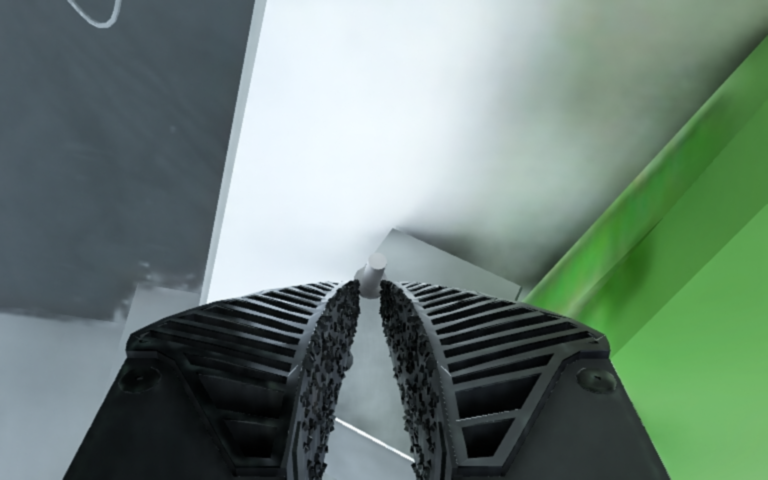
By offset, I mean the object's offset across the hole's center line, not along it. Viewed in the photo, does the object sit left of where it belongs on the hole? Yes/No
No
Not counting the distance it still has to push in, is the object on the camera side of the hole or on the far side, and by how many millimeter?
On the far side, 2 mm.
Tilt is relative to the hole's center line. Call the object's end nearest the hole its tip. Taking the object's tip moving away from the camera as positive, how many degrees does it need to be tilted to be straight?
-14°
